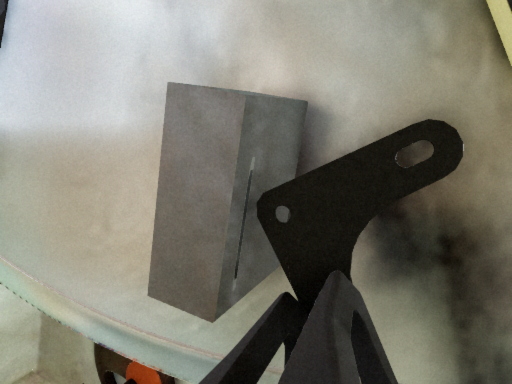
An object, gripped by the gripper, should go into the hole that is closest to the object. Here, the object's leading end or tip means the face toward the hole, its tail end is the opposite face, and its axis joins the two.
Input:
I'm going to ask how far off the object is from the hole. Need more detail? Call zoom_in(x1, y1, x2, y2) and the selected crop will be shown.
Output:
zoom_in(190, 70, 460, 340)
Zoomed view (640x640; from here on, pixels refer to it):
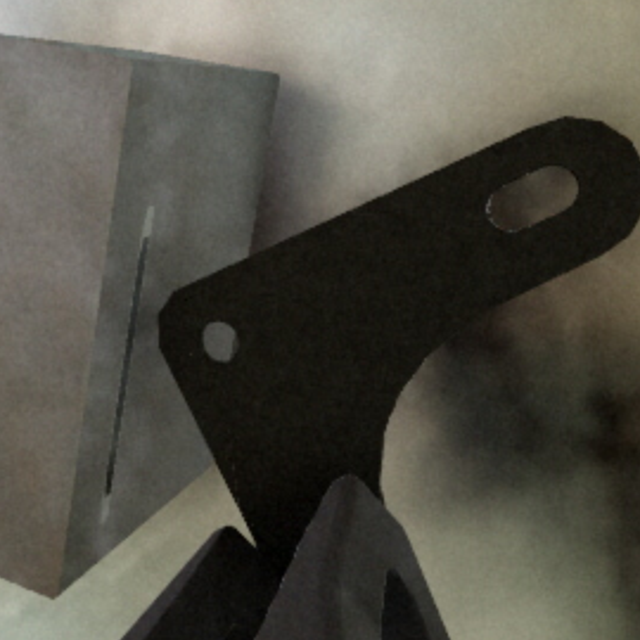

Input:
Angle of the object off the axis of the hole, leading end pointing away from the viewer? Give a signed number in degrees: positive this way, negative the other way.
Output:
0.2

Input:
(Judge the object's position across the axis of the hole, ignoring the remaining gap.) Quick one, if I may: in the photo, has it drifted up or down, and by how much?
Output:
Up, 10 mm

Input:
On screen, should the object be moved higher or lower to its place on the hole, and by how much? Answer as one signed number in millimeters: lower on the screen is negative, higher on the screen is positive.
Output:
-10 mm

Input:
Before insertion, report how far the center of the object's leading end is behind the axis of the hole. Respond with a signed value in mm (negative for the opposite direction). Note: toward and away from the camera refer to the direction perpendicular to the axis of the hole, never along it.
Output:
-6

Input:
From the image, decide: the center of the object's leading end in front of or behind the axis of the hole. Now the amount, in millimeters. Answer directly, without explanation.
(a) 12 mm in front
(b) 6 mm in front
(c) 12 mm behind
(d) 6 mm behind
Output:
b

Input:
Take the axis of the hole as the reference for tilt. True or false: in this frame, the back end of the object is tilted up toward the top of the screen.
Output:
False

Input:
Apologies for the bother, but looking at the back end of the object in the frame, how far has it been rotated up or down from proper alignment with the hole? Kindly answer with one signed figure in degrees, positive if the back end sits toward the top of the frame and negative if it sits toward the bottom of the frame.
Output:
-7.5°
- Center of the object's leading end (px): (157, 314)
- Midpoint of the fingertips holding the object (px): (306, 528)
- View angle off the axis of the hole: 67.0°
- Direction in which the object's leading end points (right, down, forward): [-0.85, -0.36, 0.39]
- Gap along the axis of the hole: 5 mm
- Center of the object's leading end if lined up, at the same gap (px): (152, 379)
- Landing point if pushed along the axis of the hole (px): (130, 307)
